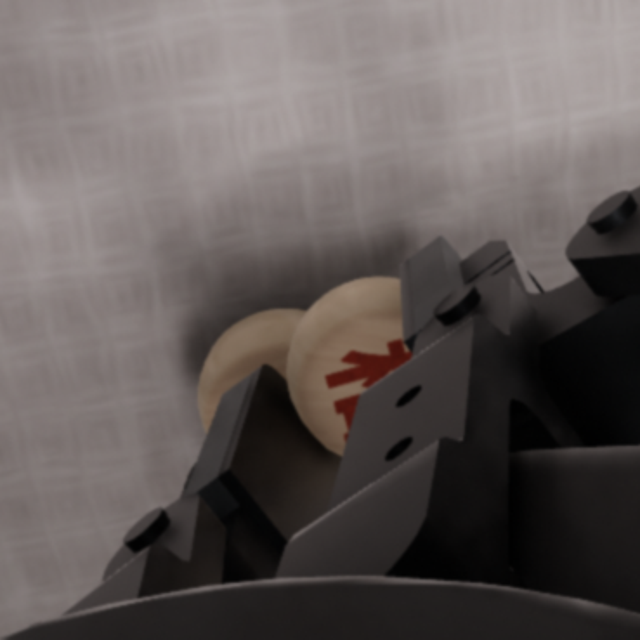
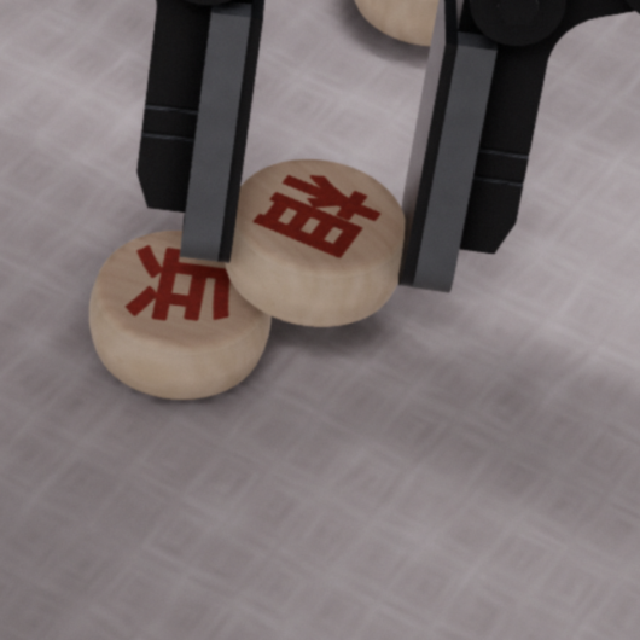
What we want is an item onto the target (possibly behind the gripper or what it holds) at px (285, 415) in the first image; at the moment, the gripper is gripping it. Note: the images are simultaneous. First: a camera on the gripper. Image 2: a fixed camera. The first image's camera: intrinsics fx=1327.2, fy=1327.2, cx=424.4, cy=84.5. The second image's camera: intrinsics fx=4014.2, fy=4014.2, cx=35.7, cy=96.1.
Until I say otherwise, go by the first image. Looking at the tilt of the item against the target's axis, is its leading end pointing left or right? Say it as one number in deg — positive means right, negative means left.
-1

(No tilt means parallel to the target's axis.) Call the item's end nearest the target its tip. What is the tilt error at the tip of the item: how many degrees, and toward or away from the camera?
4° away from the camera

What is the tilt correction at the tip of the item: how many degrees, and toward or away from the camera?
4° toward the camera

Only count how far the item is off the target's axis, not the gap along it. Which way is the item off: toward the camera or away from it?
Toward the camera, 10.3 mm.

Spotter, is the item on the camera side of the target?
Yes
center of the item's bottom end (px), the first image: (373, 349)
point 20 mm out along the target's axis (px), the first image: (292, 507)
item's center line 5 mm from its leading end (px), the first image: (378, 367)
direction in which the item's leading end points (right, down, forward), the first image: [-0.16, -0.30, 0.94]
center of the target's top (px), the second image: (182, 286)
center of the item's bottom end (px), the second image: (309, 272)
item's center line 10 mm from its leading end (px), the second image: (319, 216)
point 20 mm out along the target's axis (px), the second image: (190, 178)
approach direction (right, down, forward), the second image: [-0.03, 0.74, 0.67]
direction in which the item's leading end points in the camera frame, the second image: [-0.08, 0.77, 0.64]
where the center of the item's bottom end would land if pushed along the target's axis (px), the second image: (308, 286)
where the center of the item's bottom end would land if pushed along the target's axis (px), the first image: (371, 338)

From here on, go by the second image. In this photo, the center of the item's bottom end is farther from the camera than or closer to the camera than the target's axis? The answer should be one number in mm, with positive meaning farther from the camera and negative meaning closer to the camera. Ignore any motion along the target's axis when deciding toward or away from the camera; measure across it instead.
2.1
